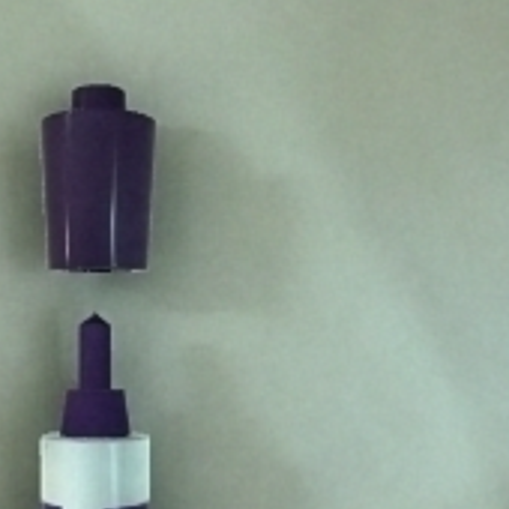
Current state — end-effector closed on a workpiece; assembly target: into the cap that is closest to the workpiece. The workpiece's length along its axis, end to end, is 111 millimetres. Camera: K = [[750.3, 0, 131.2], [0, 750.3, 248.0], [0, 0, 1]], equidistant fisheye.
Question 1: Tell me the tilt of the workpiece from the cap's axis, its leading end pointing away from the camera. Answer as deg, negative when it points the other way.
4
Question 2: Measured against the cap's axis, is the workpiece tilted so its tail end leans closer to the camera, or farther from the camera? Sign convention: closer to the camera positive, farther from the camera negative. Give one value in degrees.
4
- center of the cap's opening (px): [97, 271]
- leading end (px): [94, 312]
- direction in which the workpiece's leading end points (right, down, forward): [0.00, -0.99, 0.15]
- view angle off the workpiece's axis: 86 degrees
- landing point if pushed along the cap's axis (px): [94, 270]
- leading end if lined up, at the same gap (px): [97, 312]
